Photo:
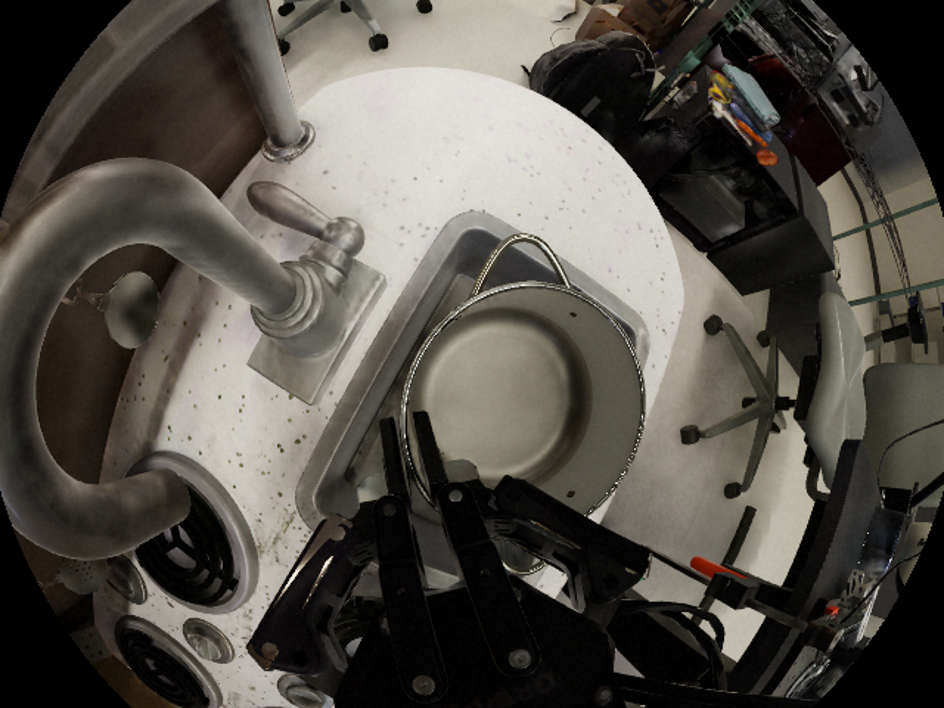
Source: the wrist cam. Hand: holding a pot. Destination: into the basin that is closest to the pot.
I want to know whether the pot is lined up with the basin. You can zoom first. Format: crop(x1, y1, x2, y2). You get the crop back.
crop(280, 50, 850, 620)
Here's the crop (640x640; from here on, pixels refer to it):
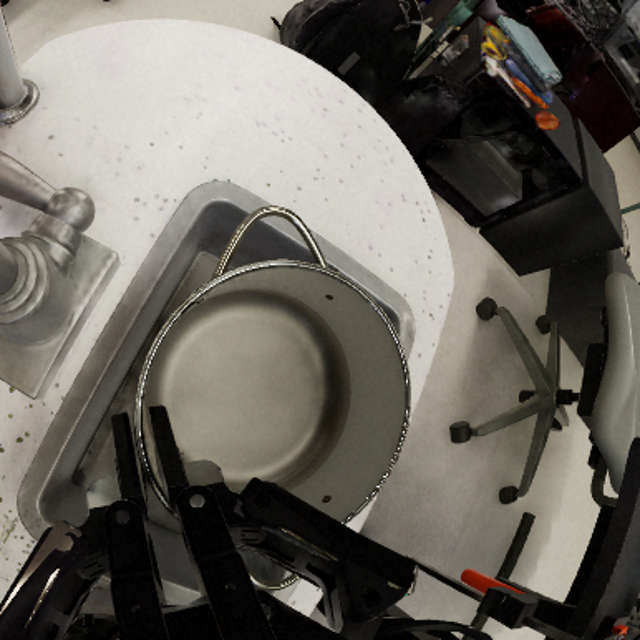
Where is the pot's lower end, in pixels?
[247, 395]
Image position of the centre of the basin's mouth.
[241, 414]
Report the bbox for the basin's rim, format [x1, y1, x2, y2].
[30, 190, 406, 611]
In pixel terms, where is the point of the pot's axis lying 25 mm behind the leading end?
[263, 402]
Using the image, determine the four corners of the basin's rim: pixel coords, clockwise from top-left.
[213, 190], [406, 318], [262, 611], [30, 515]
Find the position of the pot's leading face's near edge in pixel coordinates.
[157, 372]
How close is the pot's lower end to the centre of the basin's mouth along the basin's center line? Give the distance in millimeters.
Can't tell exactly from this far: roughly 0 to 17 mm. A closer look would help.
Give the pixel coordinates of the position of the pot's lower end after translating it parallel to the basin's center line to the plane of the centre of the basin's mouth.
[244, 394]
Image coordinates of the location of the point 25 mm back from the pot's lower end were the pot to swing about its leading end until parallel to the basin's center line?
[261, 397]
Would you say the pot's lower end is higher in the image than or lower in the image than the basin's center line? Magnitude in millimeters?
11 mm higher
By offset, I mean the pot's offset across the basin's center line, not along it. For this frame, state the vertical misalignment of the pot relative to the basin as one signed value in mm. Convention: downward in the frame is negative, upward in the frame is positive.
+11 mm
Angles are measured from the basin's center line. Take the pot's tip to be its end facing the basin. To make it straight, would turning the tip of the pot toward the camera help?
No
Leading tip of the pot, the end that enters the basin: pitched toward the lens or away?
Toward the lens
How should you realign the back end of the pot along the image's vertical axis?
Tilt it up
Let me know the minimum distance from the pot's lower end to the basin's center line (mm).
12
